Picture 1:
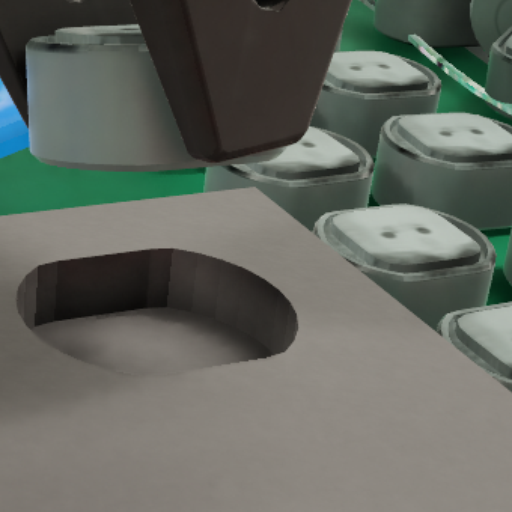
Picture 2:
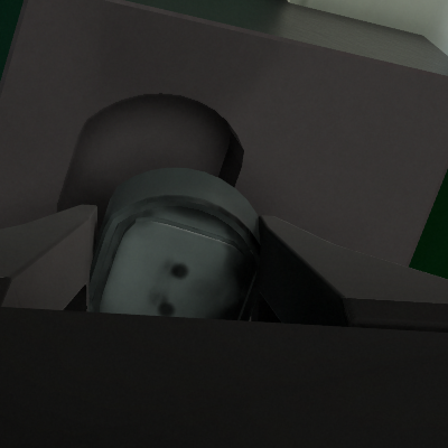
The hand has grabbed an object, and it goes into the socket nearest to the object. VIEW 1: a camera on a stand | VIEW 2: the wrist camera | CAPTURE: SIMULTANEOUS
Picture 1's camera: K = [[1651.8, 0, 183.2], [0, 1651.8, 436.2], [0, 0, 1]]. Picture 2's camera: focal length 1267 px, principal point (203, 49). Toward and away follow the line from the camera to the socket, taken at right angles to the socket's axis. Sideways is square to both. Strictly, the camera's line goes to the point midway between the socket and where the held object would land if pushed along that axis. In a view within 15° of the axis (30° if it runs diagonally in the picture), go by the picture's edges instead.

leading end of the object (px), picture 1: (158, 158)
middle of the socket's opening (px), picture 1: (157, 307)
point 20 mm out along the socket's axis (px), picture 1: (174, 145)
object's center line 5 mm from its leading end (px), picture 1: (157, 111)
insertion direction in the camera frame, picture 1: [-0.10, 0.85, 0.52]
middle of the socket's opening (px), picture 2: (151, 184)
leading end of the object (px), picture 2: (175, 250)
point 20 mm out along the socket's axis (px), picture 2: (178, 242)
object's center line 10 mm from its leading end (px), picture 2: (173, 279)
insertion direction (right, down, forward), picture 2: [-0.25, -0.35, 0.90]
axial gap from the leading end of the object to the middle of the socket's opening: 18.8 mm
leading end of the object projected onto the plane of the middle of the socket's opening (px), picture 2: (149, 195)
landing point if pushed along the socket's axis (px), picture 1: (144, 311)
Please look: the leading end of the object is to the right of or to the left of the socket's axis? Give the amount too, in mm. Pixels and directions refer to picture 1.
1.5 mm left
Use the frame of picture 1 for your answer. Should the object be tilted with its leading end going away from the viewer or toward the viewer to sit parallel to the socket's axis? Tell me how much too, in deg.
15° away
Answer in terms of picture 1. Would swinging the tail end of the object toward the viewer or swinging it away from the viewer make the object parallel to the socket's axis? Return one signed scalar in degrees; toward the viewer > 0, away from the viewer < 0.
+15
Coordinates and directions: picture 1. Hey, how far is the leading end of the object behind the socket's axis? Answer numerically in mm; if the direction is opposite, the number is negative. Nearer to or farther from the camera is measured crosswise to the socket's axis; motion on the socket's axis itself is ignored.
-1.3
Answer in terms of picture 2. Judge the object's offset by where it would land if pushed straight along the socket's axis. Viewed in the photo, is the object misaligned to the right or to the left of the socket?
Left
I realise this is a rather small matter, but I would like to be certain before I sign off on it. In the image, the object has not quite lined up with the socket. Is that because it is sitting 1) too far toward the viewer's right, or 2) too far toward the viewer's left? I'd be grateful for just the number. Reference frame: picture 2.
2
